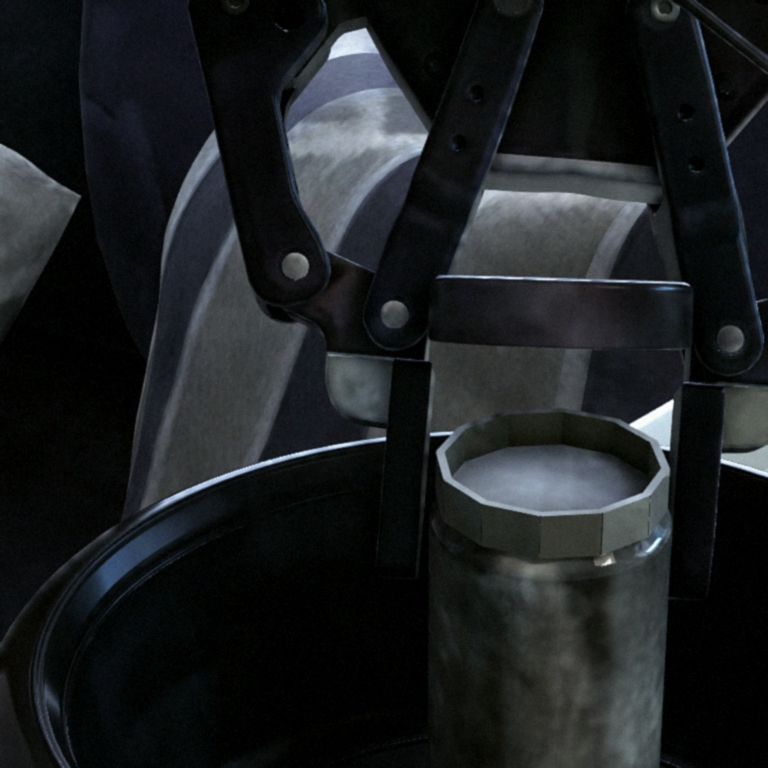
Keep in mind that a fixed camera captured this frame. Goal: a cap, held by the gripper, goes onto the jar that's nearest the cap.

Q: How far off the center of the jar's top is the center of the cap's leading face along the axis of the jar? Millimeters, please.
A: 13 mm
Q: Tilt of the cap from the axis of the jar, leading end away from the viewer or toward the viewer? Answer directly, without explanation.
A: Toward
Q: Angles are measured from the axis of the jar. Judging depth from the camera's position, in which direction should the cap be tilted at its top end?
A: Toward the camera's position
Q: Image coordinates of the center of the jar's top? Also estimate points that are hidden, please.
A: (552,459)
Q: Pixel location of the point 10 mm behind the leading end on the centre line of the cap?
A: (561,285)
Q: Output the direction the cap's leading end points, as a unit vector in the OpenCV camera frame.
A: [-0.03, 1.00, 0.05]
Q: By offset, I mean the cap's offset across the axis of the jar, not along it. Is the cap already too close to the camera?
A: No
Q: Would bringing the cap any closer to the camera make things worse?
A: No
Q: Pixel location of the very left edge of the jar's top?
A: (435,455)
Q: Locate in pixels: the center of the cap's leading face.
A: (559,344)
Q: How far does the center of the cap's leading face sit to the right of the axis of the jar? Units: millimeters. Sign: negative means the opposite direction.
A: +1
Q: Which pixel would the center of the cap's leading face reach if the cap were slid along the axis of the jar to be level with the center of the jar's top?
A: (557,412)
